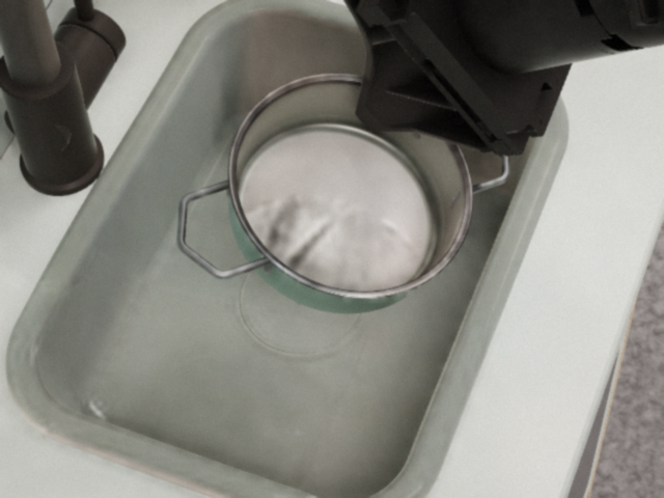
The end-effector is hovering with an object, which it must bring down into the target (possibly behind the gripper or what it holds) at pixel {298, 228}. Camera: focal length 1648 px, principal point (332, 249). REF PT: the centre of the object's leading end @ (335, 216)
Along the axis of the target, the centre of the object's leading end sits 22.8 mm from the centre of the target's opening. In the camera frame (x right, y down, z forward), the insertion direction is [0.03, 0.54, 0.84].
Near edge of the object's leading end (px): (340, 313)
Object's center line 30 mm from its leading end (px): (352, 182)
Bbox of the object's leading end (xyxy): [231, 125, 437, 313]
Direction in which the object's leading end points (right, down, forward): [-0.22, 0.43, 0.88]
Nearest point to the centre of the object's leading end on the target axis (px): (295, 197)
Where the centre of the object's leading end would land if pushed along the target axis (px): (337, 246)
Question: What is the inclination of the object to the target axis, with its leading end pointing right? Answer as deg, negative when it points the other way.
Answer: -14
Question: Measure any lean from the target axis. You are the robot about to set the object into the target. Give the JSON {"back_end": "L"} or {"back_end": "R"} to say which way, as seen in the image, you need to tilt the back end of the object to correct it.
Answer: {"back_end": "L"}
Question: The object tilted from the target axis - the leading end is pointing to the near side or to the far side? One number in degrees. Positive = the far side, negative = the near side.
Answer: +8
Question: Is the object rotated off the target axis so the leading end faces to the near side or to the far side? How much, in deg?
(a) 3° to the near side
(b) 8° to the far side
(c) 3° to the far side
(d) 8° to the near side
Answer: b
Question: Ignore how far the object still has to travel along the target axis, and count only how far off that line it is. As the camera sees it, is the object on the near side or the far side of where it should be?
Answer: the near side
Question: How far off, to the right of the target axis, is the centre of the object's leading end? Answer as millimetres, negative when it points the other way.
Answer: +15.8
